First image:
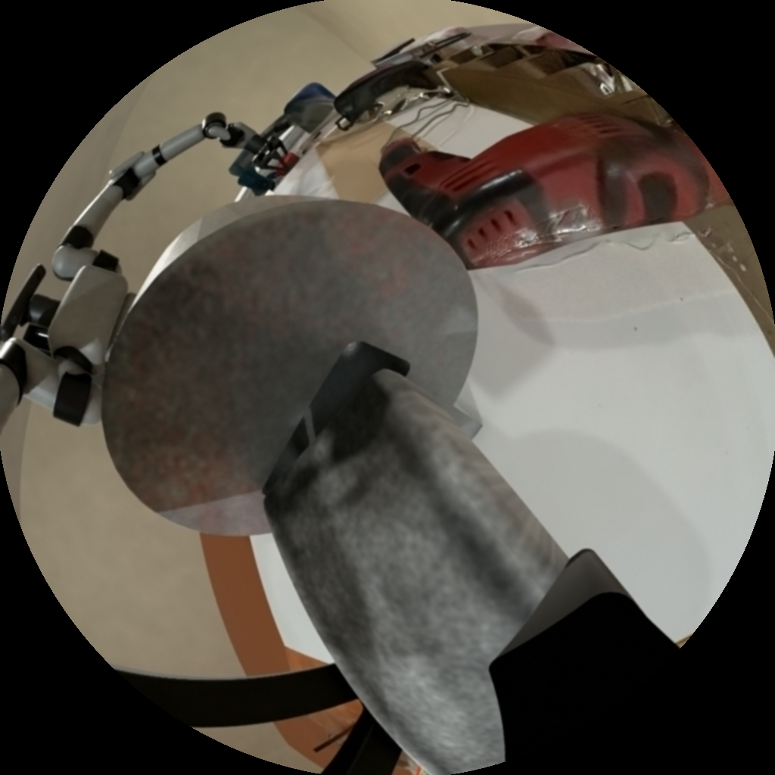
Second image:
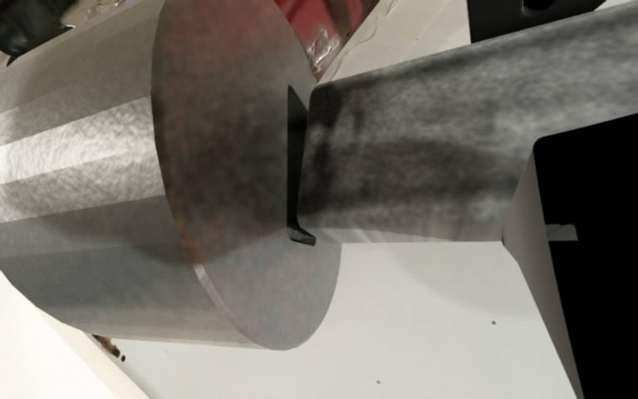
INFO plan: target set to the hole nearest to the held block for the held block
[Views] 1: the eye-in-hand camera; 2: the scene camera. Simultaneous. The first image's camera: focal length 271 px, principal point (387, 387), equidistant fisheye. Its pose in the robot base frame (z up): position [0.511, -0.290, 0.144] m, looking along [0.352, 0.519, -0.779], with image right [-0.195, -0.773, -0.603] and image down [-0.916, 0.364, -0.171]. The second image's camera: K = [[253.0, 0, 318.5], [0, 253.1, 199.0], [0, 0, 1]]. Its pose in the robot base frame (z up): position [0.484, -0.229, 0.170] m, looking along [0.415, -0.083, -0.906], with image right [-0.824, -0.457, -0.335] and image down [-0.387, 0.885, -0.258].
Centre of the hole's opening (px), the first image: (331, 435)
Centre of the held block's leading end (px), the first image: (337, 447)
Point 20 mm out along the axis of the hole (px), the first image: (375, 501)
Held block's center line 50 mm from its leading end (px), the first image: (461, 643)
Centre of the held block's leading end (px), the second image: (314, 163)
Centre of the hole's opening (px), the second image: (302, 166)
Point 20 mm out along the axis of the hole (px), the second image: (365, 155)
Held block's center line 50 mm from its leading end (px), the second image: (507, 136)
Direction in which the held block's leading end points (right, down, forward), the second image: [-0.92, 0.08, 0.38]
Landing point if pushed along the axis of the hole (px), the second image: (301, 166)
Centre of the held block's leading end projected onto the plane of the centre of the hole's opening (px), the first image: (329, 435)
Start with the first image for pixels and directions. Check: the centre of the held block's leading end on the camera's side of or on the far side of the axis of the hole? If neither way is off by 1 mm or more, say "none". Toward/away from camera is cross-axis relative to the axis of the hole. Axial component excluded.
none
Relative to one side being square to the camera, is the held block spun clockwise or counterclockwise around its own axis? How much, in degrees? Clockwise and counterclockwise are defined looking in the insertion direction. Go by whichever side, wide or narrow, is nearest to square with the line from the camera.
Counterclockwise, 34 degrees
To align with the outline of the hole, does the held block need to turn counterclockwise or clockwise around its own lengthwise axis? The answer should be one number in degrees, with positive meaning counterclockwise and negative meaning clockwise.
7
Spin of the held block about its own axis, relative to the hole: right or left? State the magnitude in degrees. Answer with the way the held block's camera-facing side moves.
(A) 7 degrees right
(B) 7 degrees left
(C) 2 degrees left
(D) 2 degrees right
A
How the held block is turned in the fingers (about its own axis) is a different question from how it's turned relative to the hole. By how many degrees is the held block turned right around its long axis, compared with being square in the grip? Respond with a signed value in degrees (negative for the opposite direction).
7
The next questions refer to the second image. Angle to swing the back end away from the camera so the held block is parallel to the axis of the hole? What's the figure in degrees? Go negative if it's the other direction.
4
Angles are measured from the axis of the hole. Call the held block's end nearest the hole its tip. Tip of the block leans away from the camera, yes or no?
Yes
